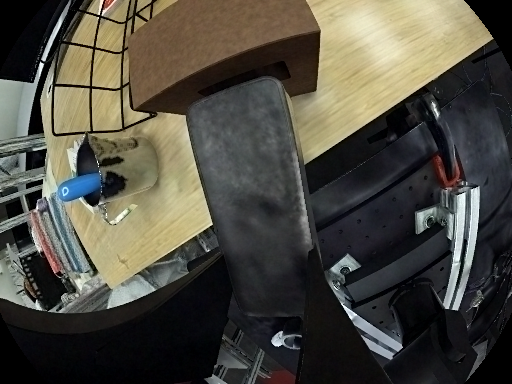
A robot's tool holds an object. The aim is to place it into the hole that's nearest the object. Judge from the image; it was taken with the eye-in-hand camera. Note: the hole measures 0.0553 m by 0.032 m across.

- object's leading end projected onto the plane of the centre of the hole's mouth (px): [231, 77]
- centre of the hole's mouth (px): [244, 83]
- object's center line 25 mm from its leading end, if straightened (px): [247, 138]
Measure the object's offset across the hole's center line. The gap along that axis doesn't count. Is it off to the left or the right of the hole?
left
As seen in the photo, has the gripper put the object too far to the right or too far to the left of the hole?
It has put it too far to the left.
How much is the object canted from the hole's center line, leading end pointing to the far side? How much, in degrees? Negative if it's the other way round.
+3
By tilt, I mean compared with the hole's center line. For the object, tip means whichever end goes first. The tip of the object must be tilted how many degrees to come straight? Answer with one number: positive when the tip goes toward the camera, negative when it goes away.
+3°
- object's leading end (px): [235, 94]
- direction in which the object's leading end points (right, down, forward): [-0.22, -0.97, -0.13]
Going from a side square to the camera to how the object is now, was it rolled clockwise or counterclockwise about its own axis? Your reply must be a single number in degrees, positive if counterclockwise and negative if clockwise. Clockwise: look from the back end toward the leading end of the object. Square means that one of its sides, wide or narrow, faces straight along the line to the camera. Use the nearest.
+18
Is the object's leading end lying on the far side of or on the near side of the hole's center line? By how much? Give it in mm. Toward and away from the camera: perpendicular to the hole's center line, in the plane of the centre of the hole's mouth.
13.9 mm to the near side
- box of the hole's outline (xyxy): [198, 61, 290, 101]
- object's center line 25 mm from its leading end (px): [246, 138]
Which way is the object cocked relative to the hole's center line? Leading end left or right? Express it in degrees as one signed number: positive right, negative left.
+1
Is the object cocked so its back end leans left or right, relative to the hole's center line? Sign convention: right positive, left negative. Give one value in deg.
-1
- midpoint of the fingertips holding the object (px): [269, 248]
